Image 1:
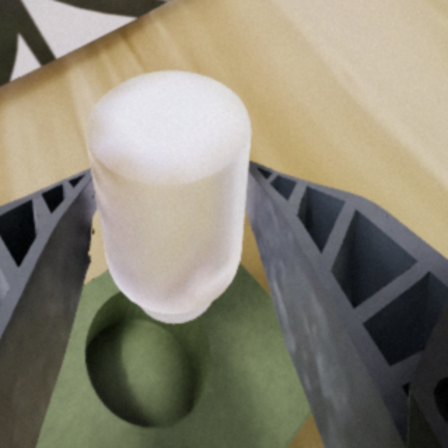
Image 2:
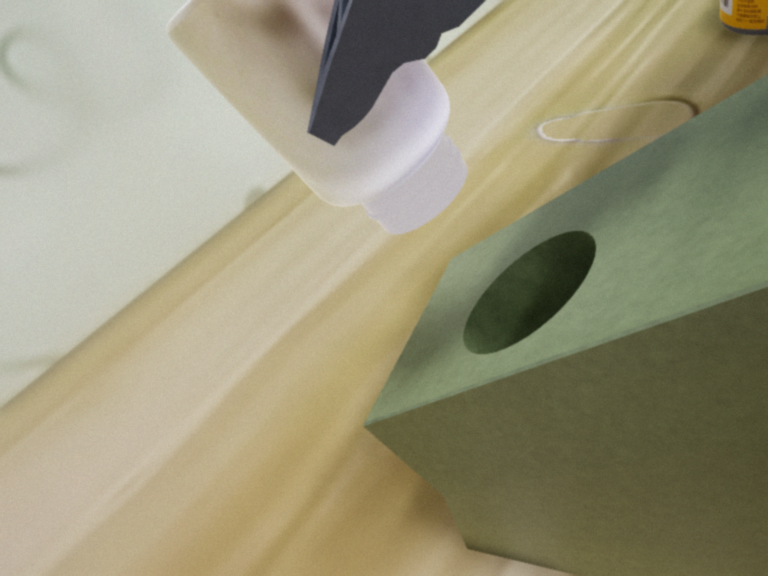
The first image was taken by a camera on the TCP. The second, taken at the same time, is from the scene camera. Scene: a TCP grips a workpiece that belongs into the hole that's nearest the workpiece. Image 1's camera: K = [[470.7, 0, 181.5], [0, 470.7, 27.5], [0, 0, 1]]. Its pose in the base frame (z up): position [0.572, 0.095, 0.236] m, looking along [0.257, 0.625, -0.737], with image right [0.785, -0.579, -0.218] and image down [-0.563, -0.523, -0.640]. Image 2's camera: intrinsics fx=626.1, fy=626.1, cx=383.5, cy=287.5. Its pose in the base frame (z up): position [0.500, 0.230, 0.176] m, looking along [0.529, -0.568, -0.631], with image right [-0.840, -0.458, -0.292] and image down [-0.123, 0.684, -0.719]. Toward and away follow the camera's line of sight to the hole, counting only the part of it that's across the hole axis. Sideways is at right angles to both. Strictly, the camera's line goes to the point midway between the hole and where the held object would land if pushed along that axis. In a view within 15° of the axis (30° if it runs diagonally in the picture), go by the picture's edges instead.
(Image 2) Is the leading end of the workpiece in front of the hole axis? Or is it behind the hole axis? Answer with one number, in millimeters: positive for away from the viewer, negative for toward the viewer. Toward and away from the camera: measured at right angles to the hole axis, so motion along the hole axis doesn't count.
-0.3

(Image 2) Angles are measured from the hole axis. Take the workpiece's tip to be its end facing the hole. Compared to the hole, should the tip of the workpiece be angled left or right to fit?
Right.

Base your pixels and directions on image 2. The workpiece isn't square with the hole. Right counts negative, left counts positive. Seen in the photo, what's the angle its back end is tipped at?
-4°

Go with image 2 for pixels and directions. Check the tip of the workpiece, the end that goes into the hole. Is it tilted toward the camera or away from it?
Away from it

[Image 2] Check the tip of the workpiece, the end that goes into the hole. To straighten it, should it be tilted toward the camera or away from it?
Toward the camera

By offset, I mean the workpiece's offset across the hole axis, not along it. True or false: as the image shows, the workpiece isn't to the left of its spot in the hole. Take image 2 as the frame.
False

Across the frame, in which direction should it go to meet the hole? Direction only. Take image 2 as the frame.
right

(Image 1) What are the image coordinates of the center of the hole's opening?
[149, 348]

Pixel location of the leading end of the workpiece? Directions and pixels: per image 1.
[175, 279]

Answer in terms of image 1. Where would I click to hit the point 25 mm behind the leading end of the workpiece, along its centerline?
[172, 217]

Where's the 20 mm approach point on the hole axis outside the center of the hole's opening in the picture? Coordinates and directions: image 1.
[165, 310]

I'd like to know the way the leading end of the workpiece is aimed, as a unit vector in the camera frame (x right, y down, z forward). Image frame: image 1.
[0.02, 0.85, 0.52]

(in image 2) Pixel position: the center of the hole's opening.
[525, 290]

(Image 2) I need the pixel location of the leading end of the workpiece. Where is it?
[423, 195]

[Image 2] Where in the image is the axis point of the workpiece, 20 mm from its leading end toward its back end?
[364, 124]

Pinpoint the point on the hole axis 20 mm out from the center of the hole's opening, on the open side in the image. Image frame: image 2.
[465, 228]

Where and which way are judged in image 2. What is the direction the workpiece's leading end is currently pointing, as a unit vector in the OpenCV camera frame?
[0.61, 0.63, 0.49]

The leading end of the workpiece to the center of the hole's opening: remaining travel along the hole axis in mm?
31.7 mm

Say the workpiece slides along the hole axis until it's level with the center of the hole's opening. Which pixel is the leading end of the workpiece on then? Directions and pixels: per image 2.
[520, 295]

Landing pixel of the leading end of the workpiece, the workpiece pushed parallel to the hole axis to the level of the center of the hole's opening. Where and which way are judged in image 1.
[149, 342]
